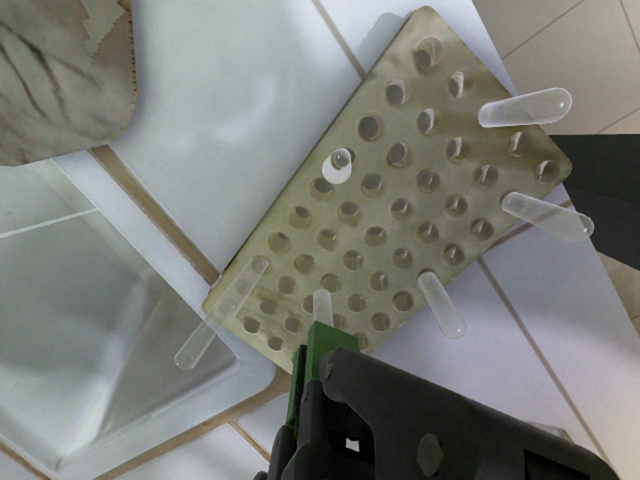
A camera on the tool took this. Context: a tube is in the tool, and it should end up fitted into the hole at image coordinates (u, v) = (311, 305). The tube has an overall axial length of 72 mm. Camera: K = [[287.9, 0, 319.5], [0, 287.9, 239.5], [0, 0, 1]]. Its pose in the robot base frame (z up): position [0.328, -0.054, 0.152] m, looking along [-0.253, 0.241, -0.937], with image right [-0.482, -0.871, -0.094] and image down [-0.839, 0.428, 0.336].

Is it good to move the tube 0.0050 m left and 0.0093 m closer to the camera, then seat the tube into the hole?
Not yet. That move goes the wrong way. Tilt the tube's back end 7.0° left, pivoting on its leading end. Shift the tube 0.0050 m left and 0.0093 m farther from the camera. Then push it straight in.
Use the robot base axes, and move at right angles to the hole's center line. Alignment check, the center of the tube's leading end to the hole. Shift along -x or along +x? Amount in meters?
0.0041 m -x
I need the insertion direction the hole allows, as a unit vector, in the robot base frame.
[0.00, 0.00, -1.00]
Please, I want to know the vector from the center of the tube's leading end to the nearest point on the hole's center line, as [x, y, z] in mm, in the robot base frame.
[-4.1, 9.7, 0.0]
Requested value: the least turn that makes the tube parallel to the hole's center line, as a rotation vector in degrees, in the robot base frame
[-6, 4, 0]
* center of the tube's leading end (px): (321, 296)
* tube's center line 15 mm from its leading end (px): (322, 309)
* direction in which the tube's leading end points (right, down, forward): [-0.03, -0.35, 0.94]
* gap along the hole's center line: 0.0013 m
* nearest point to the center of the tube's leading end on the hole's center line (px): (311, 306)
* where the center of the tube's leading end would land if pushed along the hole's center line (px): (321, 295)
